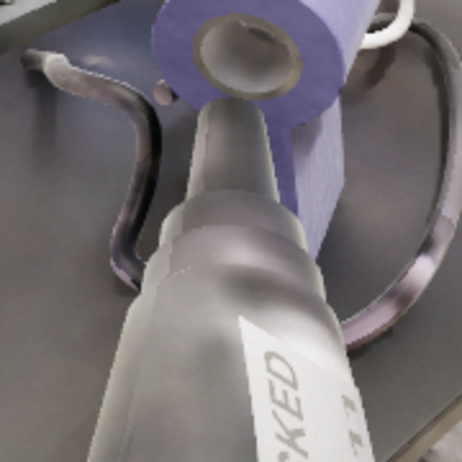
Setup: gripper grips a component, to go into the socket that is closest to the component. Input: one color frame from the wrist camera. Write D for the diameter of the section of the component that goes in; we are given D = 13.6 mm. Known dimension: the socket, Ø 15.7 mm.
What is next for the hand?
Tilt the component's back end 16° to the left, pivoting on its leading end. Move the component 3.0 mm to the left and 1.2 mm further from the camera. Then slide it straight in.
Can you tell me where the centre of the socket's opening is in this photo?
(246, 57)
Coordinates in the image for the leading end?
(231, 119)
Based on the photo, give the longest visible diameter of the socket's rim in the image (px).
93
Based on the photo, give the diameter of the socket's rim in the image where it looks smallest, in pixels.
68
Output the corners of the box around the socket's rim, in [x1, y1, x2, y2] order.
[201, 21, 291, 93]
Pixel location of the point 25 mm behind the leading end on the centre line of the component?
(232, 218)
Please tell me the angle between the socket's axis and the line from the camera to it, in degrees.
30
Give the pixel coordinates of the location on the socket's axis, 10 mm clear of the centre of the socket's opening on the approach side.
(232, 81)
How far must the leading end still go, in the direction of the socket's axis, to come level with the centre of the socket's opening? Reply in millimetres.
23.2 mm
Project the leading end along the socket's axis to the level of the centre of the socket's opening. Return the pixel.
(264, 61)
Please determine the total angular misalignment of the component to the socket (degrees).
16
